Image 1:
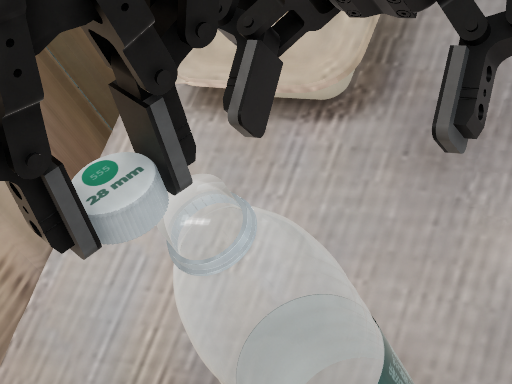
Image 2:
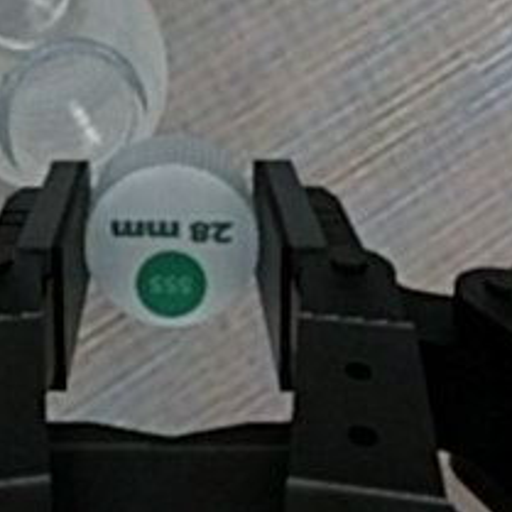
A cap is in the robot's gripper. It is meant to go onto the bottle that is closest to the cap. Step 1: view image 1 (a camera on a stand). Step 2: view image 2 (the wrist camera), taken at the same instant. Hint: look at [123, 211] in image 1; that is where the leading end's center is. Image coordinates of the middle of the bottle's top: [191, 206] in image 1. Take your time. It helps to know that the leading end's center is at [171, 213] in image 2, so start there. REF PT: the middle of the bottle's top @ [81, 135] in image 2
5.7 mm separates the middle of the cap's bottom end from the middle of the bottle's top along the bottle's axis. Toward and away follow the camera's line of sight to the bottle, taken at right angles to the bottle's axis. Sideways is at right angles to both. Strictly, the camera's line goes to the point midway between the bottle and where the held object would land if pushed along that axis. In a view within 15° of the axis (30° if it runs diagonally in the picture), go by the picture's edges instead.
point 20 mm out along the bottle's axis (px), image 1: [164, 170]
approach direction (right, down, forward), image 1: [0.37, 0.56, 0.74]
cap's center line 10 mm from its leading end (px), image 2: [171, 237]
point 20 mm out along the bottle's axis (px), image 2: [95, 167]
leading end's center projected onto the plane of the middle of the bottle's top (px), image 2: [164, 202]
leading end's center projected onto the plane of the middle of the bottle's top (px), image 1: [131, 220]
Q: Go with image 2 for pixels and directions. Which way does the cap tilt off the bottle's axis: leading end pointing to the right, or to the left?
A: right
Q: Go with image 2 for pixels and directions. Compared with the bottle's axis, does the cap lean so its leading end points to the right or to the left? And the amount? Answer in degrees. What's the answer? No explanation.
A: right, 13 degrees
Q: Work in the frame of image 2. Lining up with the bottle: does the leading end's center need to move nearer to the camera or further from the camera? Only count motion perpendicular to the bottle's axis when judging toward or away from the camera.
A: nearer
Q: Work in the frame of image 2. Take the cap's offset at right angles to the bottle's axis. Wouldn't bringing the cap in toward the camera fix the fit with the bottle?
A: Yes
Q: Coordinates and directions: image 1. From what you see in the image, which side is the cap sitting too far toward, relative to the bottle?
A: The left
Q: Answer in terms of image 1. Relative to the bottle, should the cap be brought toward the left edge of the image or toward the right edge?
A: It should be brought toward the right edge.
